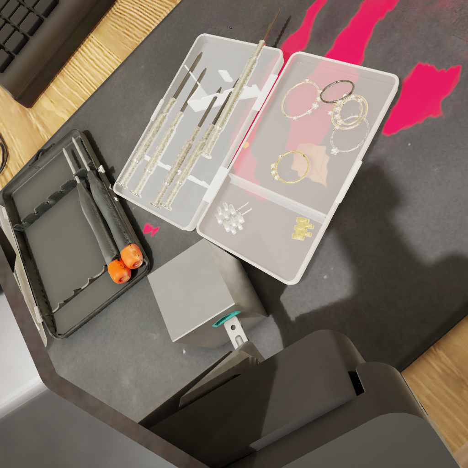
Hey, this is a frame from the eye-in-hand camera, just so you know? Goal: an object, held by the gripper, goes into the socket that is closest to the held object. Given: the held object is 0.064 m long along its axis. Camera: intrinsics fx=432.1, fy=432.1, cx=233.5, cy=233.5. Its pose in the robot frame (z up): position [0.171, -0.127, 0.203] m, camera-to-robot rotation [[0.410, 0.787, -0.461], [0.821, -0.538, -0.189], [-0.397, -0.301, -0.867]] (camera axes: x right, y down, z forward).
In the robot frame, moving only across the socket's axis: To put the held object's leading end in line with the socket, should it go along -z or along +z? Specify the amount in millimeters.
-z, 1.1 mm
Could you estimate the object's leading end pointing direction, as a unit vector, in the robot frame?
[-1.00, -0.01, 0.00]
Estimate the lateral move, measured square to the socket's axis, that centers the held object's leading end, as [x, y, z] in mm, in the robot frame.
[0.0, -2.1, -1.1]
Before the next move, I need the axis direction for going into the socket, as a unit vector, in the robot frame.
[-1.00, 0.00, 0.00]
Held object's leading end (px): x=229, y=318
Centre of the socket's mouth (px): x=225, y=318
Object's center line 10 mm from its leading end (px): x=239, y=340
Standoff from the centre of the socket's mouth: 1.4 mm
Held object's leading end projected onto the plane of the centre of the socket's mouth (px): x=228, y=315
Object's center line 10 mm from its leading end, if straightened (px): x=239, y=340
